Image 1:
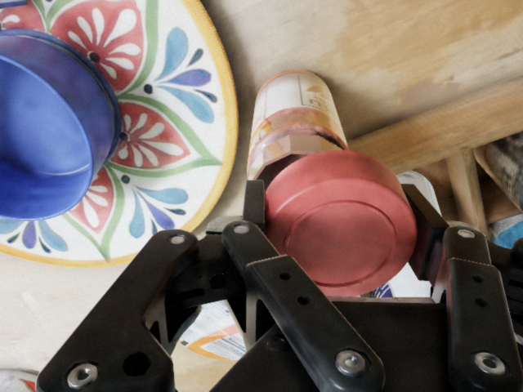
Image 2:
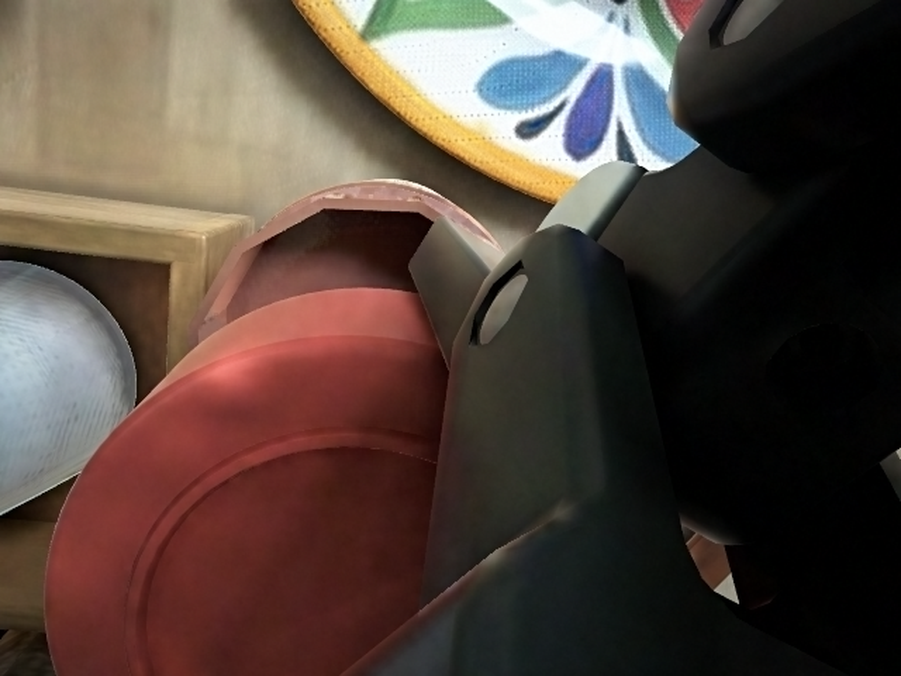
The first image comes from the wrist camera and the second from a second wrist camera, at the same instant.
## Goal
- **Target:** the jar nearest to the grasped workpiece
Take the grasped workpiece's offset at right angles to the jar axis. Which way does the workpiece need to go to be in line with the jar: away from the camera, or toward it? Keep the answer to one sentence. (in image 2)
It needs to go toward the camera.
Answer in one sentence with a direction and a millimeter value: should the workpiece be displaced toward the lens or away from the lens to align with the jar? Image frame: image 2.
It should be displaced 11.7 mm toward the lens.
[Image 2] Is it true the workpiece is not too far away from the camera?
No
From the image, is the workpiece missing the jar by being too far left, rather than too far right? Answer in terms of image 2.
No
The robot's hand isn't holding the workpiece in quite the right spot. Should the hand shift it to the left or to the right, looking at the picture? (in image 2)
It should shift it to the left.
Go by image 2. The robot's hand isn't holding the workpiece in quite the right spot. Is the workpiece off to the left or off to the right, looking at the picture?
It's off to the right.
